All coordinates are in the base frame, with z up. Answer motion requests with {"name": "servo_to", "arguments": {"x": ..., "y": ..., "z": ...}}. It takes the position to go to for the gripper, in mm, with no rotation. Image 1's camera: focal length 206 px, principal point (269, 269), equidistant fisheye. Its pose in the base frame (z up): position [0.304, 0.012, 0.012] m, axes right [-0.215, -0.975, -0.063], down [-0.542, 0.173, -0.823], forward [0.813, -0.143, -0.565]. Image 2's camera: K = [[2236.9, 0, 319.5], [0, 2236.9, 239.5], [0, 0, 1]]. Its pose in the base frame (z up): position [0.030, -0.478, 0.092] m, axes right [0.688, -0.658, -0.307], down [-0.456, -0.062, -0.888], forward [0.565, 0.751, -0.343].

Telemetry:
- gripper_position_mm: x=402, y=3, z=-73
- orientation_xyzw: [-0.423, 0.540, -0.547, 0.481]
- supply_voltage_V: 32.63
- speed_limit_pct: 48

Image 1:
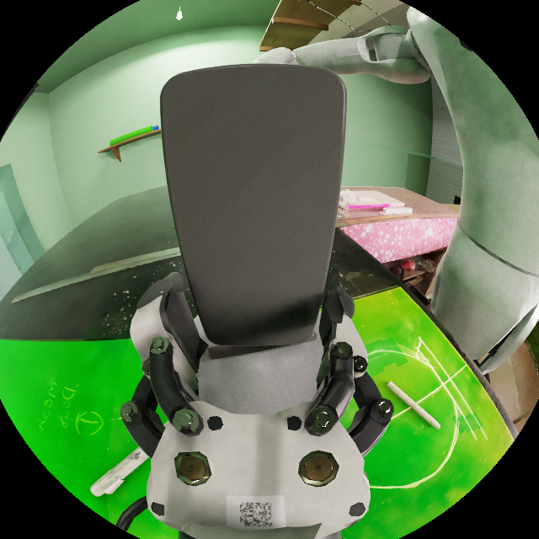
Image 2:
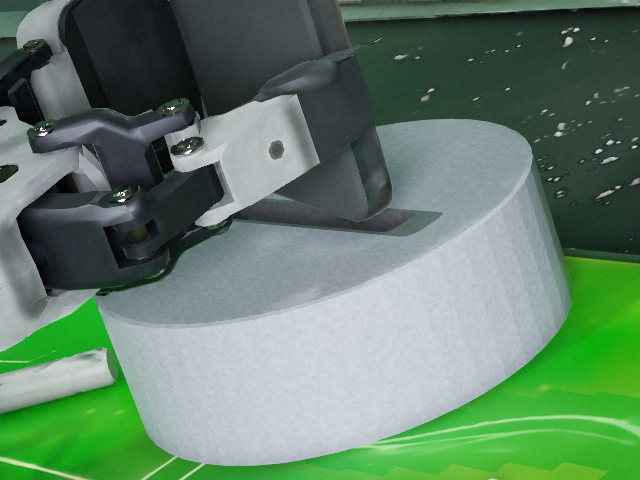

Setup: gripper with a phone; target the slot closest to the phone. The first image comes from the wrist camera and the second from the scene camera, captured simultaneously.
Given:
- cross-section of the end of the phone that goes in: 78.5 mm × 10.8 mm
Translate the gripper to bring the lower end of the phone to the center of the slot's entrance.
{"name": "servo_to", "arguments": {"x": 403, "y": 8, "z": -79}}

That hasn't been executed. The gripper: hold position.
{"name": "servo_to", "arguments": {"x": 402, "y": 3, "z": -73}}
